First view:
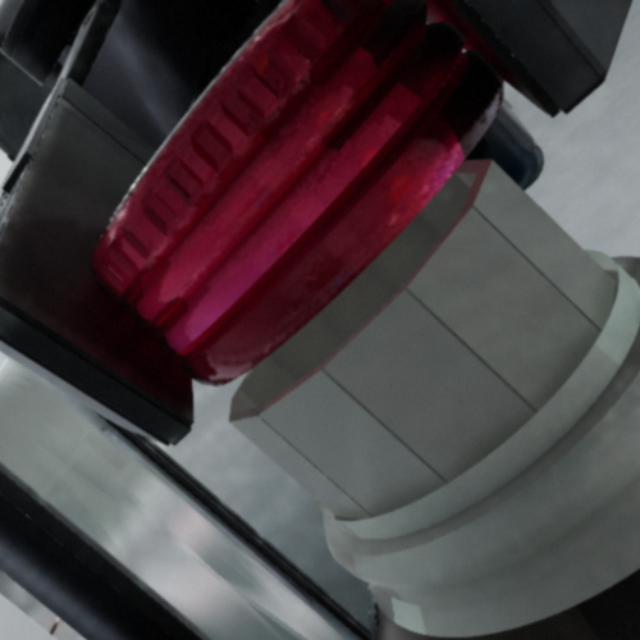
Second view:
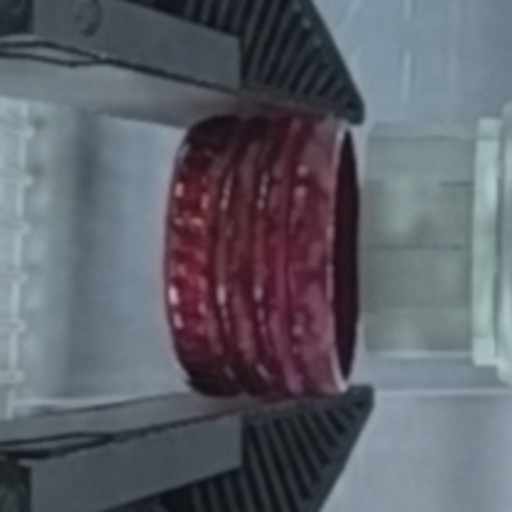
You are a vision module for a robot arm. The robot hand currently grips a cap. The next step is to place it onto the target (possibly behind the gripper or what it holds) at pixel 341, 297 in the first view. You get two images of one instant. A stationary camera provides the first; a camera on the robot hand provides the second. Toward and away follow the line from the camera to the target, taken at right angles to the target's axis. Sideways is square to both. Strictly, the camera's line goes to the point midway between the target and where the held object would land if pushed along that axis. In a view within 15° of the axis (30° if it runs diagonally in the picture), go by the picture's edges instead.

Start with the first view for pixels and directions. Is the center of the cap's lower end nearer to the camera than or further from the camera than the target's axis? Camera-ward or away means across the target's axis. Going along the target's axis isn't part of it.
further
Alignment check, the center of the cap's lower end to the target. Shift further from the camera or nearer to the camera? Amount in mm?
nearer, 2.9 mm
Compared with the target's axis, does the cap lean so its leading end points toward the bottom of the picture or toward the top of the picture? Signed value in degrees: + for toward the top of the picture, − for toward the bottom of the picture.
-1
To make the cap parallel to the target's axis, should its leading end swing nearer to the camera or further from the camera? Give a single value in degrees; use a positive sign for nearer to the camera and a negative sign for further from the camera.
-1
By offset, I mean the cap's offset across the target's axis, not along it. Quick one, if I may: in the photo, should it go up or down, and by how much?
Down, 2.7 mm
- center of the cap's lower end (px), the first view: (340, 255)
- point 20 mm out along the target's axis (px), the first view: (194, 159)
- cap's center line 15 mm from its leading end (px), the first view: (234, 151)
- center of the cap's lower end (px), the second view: (349, 254)
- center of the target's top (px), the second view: (373, 240)
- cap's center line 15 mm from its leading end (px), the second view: (230, 256)
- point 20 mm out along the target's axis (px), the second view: (217, 239)
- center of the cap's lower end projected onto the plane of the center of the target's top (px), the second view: (370, 254)
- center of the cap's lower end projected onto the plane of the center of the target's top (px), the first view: (358, 272)
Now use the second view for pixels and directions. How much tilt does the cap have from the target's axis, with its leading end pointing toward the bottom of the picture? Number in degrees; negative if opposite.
-1
